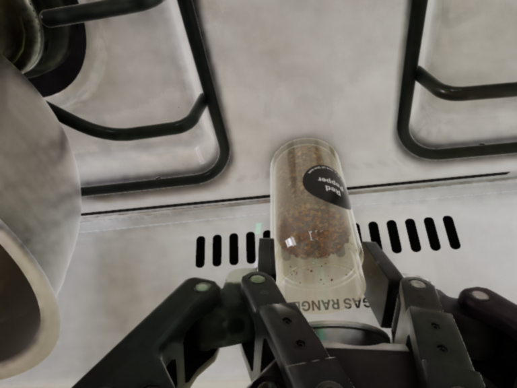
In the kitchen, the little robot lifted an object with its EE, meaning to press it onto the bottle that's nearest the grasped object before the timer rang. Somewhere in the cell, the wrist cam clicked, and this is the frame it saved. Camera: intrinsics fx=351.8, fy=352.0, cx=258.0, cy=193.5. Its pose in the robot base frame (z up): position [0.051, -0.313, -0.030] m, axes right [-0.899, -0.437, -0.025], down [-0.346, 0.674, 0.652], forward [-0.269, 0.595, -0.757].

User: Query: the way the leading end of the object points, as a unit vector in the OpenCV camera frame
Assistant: [0.03, -0.76, 0.65]

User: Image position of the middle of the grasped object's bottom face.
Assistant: (327, 341)

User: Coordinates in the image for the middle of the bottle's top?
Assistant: (320, 290)

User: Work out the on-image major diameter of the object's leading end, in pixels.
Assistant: 122

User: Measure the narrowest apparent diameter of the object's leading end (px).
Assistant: 40

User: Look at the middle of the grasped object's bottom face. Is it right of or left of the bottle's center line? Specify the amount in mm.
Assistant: 0 mm

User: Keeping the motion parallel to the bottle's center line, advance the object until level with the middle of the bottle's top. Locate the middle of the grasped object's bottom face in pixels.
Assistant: (320, 290)

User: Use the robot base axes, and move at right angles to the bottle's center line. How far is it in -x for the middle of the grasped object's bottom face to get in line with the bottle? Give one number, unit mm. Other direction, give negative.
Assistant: 0

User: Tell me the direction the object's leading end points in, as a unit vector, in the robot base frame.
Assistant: [0.06, -0.14, -0.99]

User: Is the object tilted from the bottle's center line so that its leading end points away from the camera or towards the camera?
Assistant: towards

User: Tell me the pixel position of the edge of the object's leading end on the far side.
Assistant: (329, 359)

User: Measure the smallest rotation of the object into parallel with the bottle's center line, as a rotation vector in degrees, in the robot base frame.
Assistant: [8, 4, 0]

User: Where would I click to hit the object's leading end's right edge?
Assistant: (389, 339)

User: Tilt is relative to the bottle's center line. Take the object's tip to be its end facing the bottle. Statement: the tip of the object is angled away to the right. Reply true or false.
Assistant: true

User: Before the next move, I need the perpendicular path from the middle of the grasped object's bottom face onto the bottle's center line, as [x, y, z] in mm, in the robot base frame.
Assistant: [0.2, 0.2, 0.0]

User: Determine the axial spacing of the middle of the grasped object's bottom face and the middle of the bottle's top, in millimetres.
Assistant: 23
